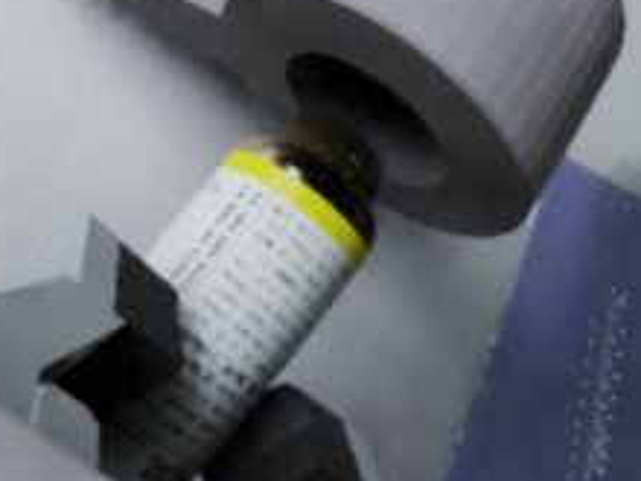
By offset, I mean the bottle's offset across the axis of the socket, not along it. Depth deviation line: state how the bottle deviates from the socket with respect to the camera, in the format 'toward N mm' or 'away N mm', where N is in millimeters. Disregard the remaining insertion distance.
away 5.1 mm

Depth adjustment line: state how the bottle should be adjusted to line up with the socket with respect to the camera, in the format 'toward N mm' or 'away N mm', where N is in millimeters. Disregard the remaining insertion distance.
toward 5.1 mm
